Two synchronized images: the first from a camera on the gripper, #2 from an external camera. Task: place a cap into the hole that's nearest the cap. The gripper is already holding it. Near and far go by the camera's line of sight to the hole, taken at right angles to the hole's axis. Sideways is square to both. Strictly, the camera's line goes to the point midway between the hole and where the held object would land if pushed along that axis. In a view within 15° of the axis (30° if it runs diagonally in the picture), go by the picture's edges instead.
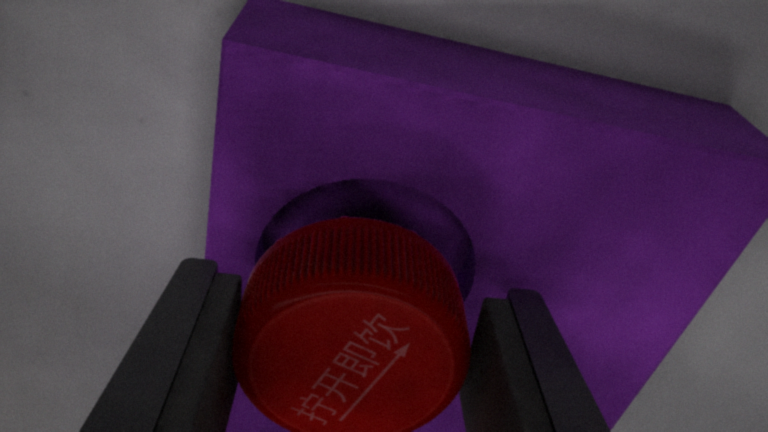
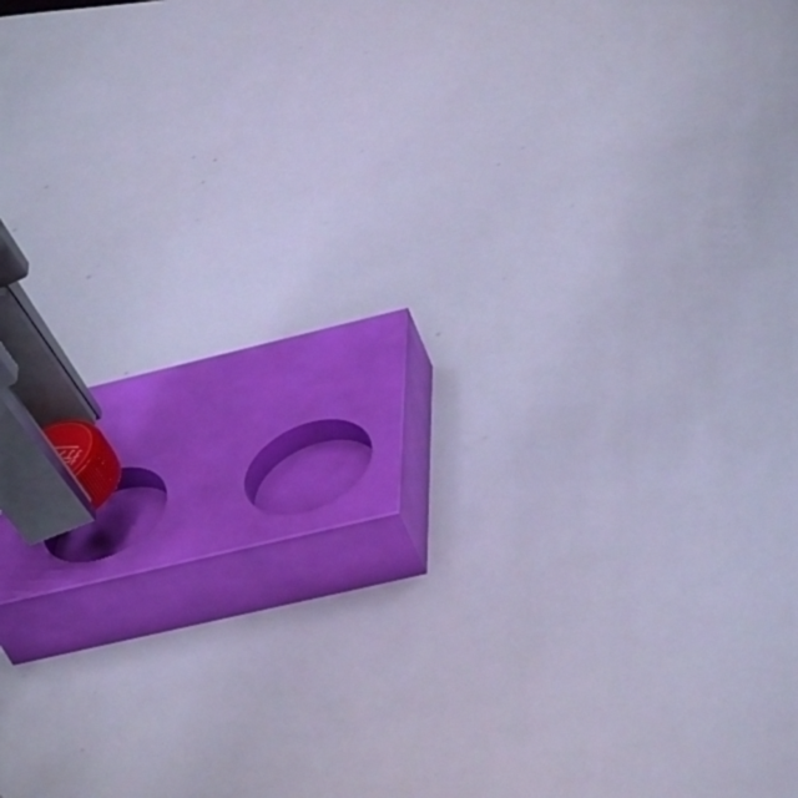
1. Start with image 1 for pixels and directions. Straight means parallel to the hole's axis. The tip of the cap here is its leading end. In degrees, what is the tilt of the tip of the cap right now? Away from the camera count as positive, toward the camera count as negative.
+3°
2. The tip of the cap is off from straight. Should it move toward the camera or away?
toward
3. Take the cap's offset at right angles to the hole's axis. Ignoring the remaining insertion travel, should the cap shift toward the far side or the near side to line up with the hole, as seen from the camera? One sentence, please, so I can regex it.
It should shift toward the far side.
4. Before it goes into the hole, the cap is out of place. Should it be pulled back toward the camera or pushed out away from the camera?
Pushed out
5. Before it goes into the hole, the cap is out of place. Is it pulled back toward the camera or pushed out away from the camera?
Pulled back
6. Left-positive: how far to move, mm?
-1.6 mm
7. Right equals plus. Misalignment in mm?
-1.6 mm
